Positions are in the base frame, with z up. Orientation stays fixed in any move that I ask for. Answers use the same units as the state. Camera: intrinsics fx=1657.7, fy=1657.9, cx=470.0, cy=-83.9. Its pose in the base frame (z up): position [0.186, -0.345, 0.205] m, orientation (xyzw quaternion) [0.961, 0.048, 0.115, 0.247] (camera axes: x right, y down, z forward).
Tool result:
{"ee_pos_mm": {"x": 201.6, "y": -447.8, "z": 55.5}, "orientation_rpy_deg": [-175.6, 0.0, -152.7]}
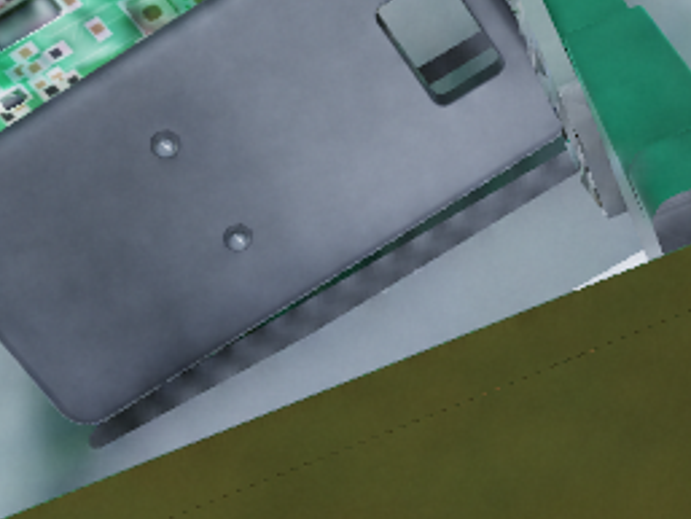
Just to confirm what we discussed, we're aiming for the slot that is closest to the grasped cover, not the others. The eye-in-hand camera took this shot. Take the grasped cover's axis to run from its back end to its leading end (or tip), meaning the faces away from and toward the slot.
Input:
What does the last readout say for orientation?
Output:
[-175.6, 0.0, -152.7]
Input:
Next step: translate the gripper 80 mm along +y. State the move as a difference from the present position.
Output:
{"x": 0.0, "y": 80.0, "z": 0.0}
